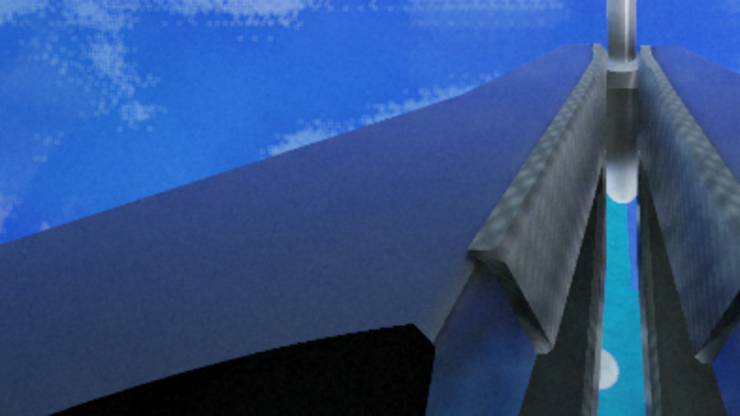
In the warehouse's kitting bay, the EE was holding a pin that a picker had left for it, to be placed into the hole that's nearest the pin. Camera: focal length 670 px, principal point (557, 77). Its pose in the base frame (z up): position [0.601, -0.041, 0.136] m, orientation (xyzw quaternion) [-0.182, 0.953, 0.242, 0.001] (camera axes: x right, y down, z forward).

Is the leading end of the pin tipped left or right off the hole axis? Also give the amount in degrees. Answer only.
9° right
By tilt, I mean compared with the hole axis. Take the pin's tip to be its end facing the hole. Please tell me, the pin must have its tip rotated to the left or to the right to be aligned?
To the left.
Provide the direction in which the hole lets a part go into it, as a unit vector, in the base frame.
[-0.25, 0.97, 0.00]
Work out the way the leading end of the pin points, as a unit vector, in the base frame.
[-0.39, 0.92, 0.02]
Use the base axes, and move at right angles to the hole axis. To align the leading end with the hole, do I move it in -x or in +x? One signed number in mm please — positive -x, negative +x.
0.9
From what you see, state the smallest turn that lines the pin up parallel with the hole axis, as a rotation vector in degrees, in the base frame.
[-1, 0, -9]
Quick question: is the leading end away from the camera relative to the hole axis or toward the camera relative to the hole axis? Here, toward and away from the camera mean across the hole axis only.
Toward
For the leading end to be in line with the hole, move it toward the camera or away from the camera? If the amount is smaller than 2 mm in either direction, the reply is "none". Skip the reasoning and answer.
Away
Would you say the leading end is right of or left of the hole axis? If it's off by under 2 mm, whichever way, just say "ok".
ok
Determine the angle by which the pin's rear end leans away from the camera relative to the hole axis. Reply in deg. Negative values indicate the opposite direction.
0
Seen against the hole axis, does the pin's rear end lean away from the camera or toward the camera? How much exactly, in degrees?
0°
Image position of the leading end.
(622, 198)
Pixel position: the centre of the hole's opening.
(594, 367)
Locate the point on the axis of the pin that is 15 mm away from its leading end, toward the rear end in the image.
(621, 94)
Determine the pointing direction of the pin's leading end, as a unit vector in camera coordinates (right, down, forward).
[0.05, 0.90, 0.44]
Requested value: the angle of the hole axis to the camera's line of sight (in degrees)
39
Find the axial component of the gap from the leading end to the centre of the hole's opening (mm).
36.4
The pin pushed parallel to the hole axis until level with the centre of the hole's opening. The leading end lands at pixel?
(587, 385)
